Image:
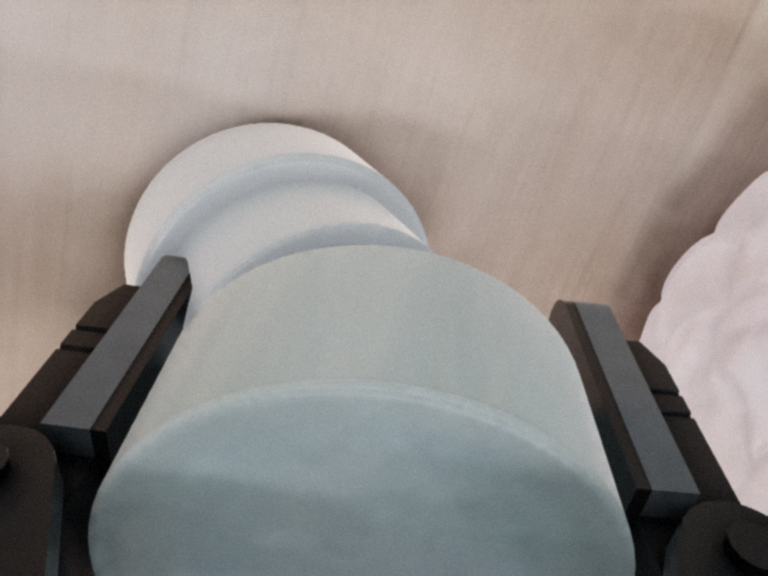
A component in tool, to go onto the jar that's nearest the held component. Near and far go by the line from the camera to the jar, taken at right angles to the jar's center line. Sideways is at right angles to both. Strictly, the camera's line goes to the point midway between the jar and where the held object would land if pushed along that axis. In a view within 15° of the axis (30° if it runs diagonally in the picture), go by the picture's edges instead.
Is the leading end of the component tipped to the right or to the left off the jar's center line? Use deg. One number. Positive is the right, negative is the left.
25

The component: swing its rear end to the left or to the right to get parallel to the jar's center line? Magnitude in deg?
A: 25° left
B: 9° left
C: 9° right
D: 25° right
D

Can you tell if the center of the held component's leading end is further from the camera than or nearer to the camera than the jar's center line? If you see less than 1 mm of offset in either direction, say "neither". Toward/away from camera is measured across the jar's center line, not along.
neither

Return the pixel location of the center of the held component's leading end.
[372, 426]

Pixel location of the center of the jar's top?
[332, 363]

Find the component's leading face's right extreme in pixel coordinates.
[577, 366]

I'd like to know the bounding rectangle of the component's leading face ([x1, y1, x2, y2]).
[165, 244, 584, 555]

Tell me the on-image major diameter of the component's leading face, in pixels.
420 px

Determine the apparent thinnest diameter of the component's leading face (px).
309 px

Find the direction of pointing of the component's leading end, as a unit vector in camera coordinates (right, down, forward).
[0.05, -0.53, 0.84]

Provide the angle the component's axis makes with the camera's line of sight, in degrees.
45°

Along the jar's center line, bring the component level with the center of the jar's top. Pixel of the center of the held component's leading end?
[334, 363]
